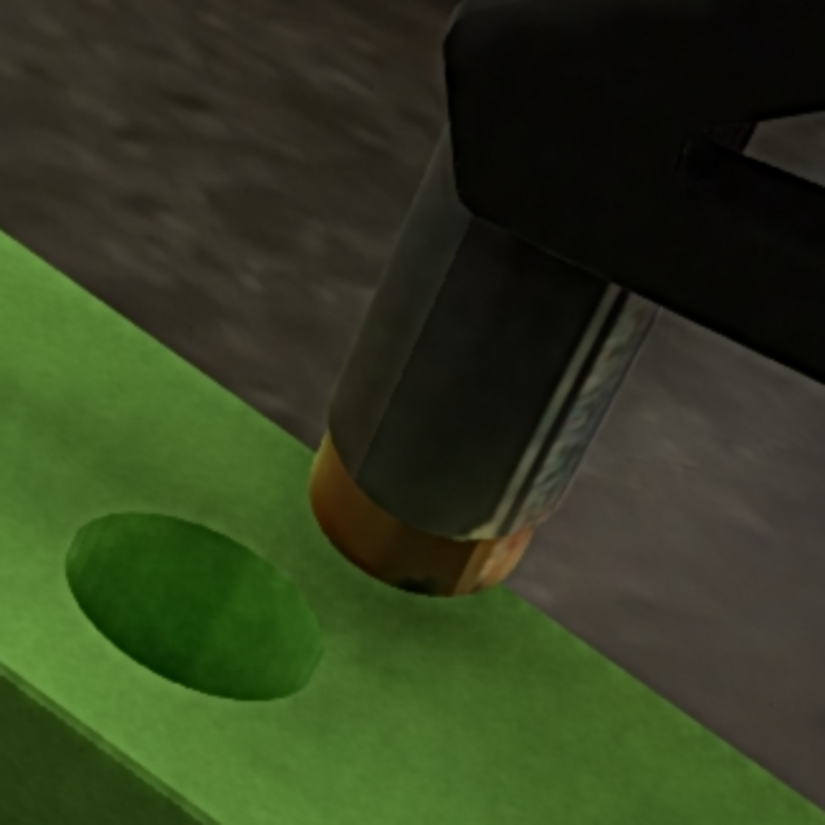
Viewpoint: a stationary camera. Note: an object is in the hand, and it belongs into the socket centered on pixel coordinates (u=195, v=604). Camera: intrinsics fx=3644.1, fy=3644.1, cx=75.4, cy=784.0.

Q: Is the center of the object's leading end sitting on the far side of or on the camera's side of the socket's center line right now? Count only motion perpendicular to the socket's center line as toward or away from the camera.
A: far side
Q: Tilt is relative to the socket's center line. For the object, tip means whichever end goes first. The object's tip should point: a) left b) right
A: a
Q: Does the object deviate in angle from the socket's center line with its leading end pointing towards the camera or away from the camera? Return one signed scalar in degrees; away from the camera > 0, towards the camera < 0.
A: +15
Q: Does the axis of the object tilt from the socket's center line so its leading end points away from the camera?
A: yes
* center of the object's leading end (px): (415, 512)
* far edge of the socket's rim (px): (233, 539)
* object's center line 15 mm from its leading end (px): (481, 373)
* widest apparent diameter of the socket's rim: 280 px
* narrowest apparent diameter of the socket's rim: 154 px
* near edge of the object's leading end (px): (379, 586)
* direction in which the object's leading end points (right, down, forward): [-0.23, 0.58, 0.78]
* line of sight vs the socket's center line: 57°
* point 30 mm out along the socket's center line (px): (373, 262)
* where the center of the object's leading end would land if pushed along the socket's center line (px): (381, 574)
